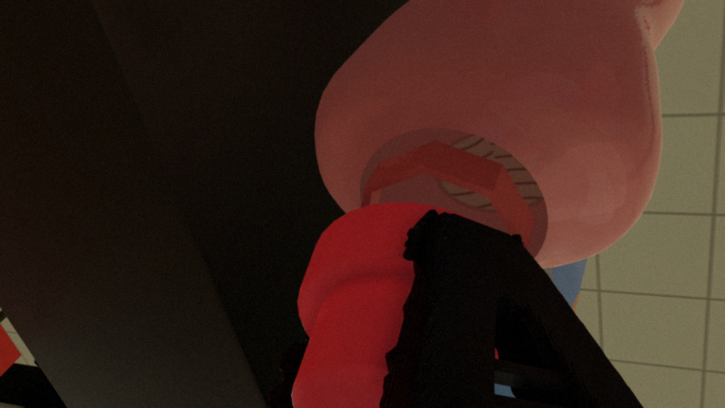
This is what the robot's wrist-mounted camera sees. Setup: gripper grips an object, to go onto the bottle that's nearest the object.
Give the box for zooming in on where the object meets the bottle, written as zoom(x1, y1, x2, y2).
zoom(230, 58, 580, 408)
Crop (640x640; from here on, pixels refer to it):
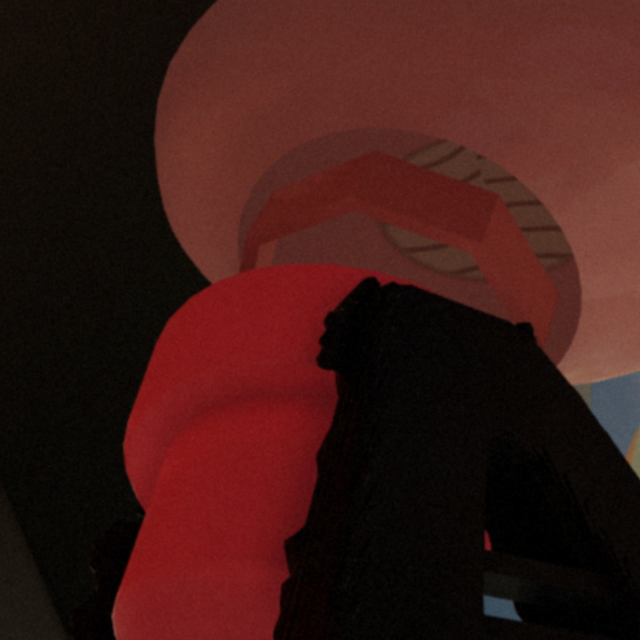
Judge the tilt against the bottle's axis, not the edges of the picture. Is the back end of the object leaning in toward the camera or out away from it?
away
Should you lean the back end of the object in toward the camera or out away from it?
toward
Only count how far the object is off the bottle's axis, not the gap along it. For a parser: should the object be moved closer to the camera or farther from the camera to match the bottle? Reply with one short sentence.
It should be moved closer to the camera.
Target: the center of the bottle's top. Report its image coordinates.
(376, 335)
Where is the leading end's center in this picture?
(341, 411)
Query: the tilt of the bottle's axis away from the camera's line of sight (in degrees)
43°
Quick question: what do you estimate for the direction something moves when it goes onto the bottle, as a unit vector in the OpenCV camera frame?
[0.35, -0.58, 0.74]
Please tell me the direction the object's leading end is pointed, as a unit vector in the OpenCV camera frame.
[0.23, -0.66, 0.71]
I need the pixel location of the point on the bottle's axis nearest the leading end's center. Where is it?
(356, 379)
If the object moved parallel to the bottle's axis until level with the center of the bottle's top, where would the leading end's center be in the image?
(361, 367)
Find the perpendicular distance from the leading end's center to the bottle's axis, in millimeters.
5 mm
